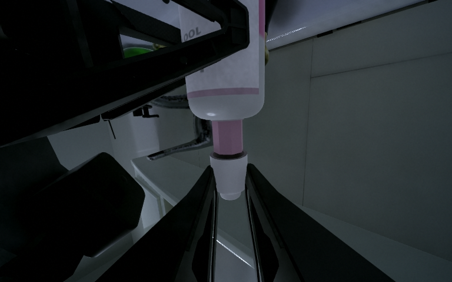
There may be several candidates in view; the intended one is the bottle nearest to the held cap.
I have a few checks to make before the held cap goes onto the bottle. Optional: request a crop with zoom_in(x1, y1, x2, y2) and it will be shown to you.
zoom_in(180, 110, 280, 210)
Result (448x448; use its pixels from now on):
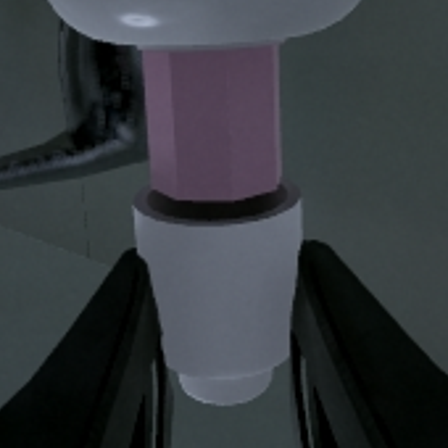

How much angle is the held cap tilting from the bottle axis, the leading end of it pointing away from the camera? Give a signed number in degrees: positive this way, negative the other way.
-2
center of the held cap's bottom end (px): (216,194)
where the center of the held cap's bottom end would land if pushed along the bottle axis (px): (216,182)
